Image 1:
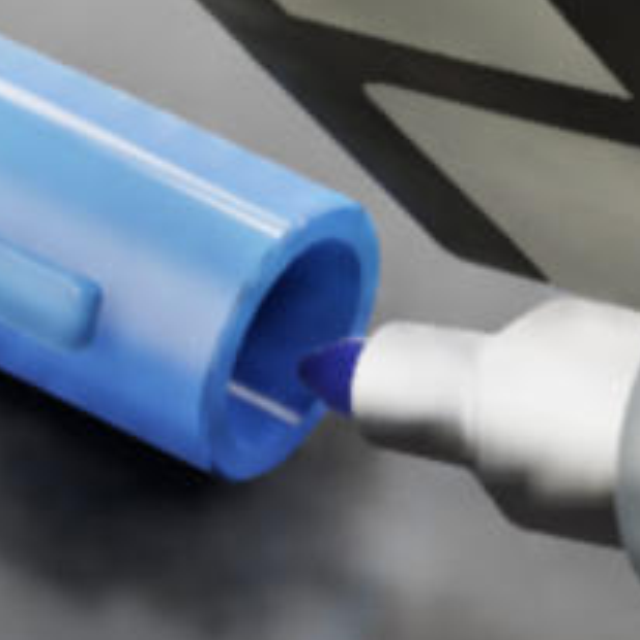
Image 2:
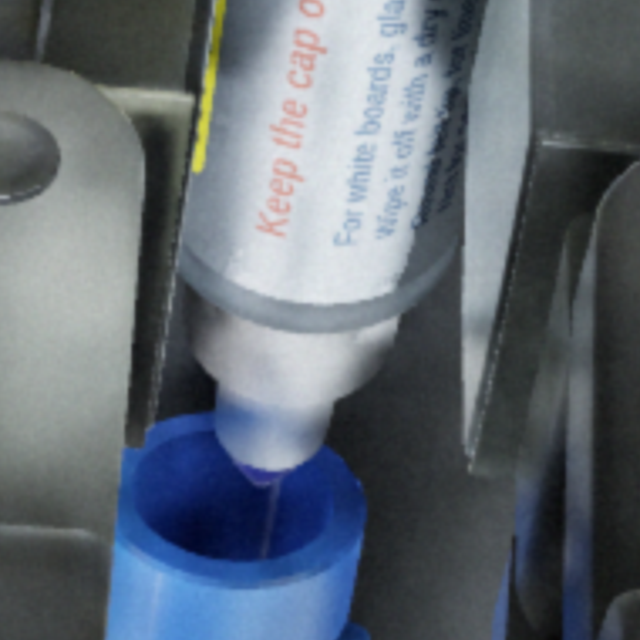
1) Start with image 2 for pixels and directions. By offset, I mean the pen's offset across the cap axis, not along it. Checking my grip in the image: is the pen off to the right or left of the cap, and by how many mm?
Right, 1.6 mm
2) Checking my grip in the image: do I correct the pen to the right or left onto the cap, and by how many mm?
Left, 1.6 mm
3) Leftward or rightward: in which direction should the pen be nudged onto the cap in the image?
Leftward
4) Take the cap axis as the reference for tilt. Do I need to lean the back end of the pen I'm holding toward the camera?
No.
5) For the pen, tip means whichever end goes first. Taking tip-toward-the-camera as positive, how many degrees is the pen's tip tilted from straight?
-17.7 degrees
